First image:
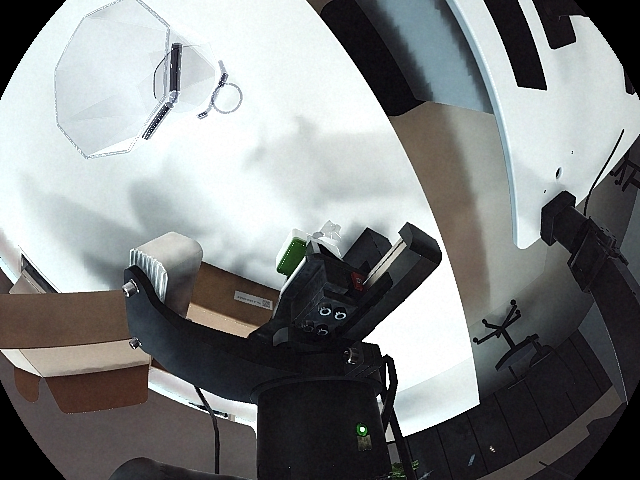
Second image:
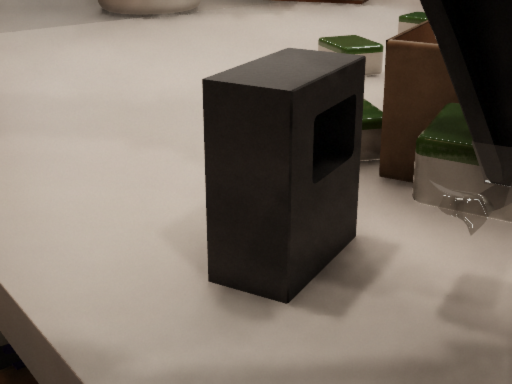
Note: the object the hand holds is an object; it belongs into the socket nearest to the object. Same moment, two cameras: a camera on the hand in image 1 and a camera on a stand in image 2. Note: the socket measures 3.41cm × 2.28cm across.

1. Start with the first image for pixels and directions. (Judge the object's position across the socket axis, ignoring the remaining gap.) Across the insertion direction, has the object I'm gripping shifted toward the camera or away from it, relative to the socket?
It has shifted toward the camera.
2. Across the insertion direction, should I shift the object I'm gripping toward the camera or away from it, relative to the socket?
I should shift it away from the camera.
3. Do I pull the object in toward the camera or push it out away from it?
Push it out away from the camera, 2.0 mm.
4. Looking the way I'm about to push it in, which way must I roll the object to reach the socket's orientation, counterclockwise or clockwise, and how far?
Clockwise, 6°.
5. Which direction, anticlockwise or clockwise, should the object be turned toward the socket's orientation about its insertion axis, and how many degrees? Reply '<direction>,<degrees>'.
clockwise,6
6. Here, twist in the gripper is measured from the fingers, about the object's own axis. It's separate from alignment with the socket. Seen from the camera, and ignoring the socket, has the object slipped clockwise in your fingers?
No
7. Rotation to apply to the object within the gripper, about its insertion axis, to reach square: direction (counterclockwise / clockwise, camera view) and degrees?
clockwise, 7°
